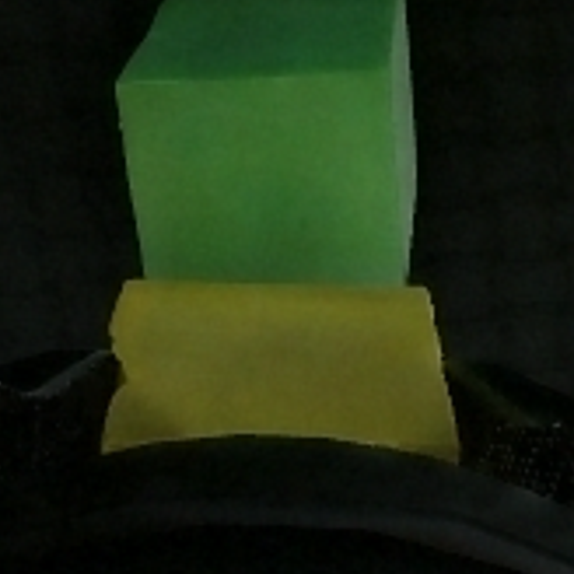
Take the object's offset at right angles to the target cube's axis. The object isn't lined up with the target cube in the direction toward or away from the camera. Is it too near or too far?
Too far

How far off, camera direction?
15.0 mm too far from the camera.

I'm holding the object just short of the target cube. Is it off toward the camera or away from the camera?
It's off away from the camera.

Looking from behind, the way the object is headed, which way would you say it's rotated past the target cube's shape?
Clockwise.

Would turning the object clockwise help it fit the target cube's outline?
No.

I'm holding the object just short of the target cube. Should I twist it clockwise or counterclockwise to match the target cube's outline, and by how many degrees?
Counterclockwise, 7 degrees.

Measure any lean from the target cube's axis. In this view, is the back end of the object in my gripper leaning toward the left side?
No

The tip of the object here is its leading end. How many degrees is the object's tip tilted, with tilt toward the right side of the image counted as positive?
-4°

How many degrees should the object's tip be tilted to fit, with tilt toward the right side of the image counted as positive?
4°

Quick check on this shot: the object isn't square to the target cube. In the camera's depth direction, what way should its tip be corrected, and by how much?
Toward the camera, 10°

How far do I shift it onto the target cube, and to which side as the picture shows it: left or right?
6.8 mm to the left

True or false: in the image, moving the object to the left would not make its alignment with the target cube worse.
True
